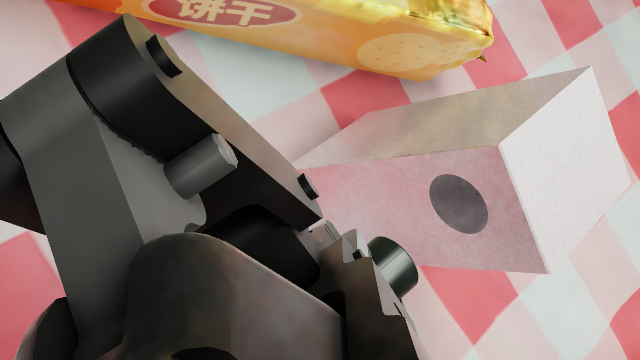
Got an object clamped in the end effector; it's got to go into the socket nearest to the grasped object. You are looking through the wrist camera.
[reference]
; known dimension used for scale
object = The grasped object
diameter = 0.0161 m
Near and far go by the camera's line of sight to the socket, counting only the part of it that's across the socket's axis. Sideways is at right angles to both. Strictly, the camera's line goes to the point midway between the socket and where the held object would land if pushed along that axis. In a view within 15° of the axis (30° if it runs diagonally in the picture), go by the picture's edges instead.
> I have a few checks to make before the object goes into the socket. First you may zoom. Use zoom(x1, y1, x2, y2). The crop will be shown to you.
zoom(320, 130, 500, 310)
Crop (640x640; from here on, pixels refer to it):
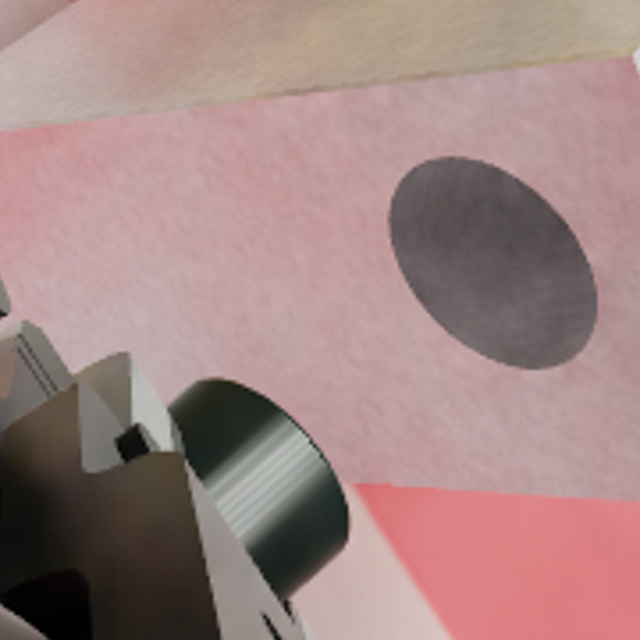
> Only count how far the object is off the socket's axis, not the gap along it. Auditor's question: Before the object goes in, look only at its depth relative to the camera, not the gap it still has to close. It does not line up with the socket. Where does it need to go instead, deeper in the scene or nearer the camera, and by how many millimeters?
Nearer the camera, 3.0 mm
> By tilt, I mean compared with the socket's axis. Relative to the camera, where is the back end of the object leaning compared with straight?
Away from the camera
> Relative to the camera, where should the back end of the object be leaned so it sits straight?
Toward the camera
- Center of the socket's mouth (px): (489, 264)
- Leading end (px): (265, 467)
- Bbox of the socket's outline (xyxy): [389, 156, 597, 369]
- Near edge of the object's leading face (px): (308, 429)
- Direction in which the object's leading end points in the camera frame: [0.70, -0.52, 0.48]
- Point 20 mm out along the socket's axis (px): (334, 402)
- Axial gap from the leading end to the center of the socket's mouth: 26.3 mm
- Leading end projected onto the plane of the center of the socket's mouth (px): (472, 283)
